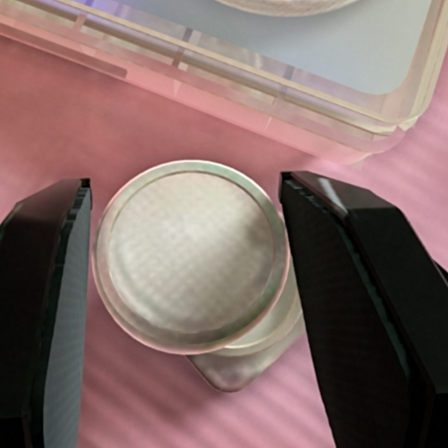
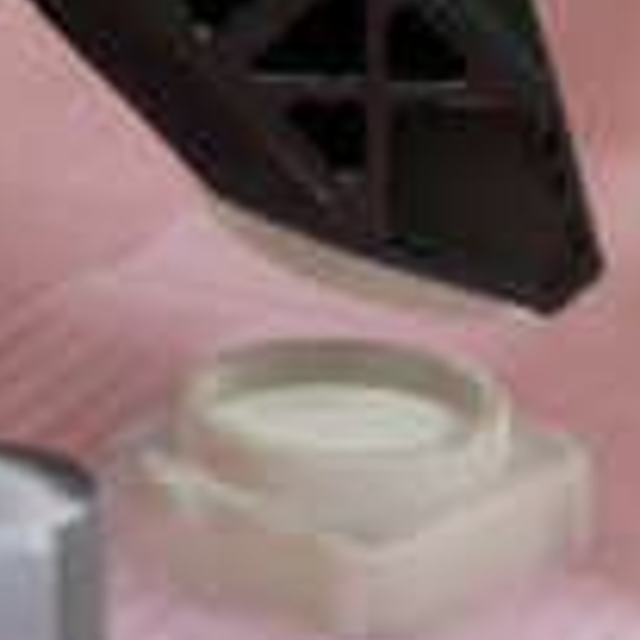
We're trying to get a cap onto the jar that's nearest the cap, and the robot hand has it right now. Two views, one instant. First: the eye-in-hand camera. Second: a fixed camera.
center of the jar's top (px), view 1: (234, 280)
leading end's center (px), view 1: (189, 257)
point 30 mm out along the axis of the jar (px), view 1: (249, 281)
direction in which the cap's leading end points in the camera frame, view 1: [-0.04, 0.51, 0.86]
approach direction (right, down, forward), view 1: [0.02, 0.30, 0.95]
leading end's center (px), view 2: (380, 228)
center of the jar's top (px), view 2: (346, 395)
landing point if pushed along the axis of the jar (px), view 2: (375, 355)
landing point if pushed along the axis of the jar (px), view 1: (189, 259)

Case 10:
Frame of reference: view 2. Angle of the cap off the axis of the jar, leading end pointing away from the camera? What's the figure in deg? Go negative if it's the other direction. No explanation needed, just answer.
1.3

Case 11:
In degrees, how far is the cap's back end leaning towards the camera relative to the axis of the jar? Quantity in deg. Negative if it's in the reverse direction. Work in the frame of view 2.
1.3

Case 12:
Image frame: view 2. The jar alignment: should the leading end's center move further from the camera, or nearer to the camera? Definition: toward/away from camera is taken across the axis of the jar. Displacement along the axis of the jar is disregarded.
nearer

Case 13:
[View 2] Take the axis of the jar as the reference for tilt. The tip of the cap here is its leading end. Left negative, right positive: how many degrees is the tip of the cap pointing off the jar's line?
-13.2°

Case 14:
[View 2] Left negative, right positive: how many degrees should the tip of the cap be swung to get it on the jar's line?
13.2°
